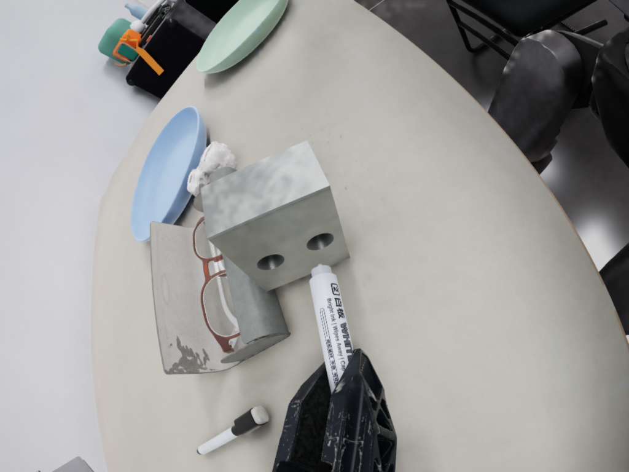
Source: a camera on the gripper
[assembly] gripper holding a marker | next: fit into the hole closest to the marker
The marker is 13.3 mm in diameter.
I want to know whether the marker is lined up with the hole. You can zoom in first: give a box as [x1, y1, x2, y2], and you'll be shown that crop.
[210, 200, 380, 370]
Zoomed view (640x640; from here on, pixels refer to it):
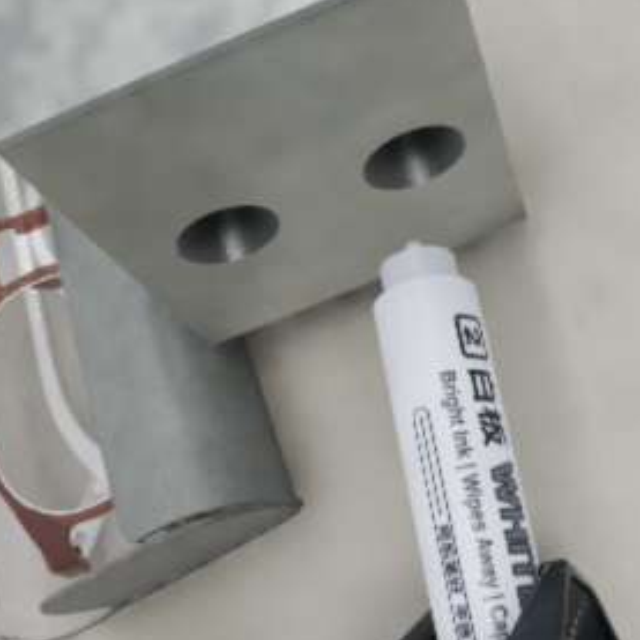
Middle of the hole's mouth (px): (414, 158)
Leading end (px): (412, 242)
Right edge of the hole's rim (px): (465, 138)
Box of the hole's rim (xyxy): [362, 125, 465, 189]
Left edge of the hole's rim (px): (364, 178)
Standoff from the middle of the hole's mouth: 12 mm
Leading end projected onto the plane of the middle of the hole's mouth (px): (384, 171)
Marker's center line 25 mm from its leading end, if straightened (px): (478, 412)
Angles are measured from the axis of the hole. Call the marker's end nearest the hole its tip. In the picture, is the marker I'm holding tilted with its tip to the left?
No
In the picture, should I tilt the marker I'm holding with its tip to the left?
Yes
